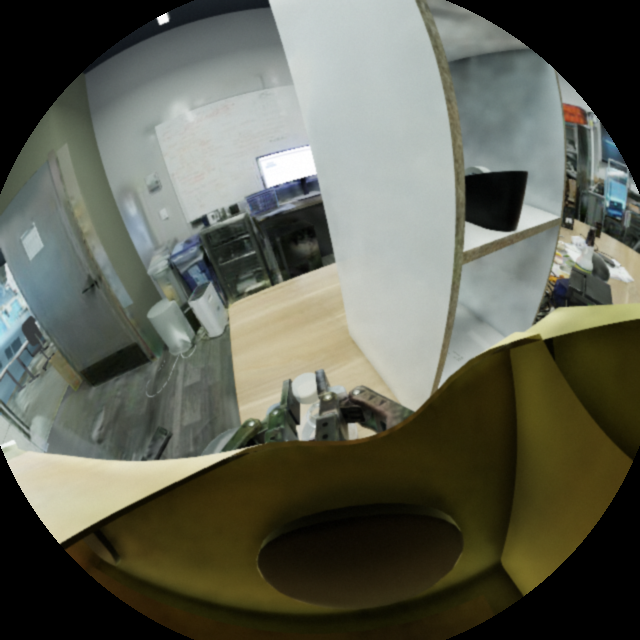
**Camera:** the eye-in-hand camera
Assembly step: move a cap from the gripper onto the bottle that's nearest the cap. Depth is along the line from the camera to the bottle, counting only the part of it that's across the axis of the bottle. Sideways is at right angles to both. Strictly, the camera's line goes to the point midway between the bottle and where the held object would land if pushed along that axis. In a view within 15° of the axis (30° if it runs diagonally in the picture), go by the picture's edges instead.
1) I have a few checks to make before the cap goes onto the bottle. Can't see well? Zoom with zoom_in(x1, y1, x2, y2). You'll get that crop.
zoom_in(250, 360, 350, 460)
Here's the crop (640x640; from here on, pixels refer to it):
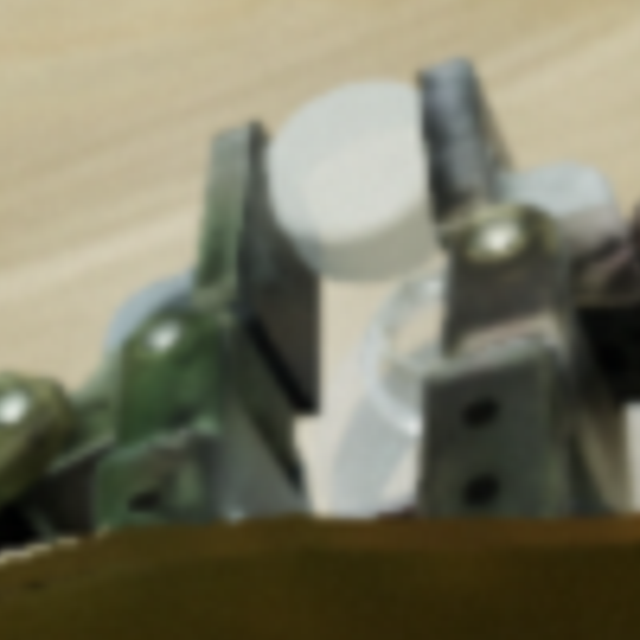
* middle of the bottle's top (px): [436, 316]
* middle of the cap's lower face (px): [380, 203]
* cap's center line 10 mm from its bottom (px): [353, 159]
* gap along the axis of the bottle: 38.5 mm
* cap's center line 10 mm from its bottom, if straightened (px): [361, 159]
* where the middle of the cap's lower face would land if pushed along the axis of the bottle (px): [442, 341]
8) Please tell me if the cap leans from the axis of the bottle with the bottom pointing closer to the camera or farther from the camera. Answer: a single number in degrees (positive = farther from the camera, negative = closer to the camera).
-3
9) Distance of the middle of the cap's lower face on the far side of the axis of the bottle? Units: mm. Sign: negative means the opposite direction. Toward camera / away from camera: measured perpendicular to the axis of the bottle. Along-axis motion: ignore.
-4.5
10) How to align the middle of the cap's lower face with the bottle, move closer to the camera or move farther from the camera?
farther
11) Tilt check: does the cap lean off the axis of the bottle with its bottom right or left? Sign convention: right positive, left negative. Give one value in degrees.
5
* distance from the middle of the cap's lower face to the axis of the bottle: 4.6 mm
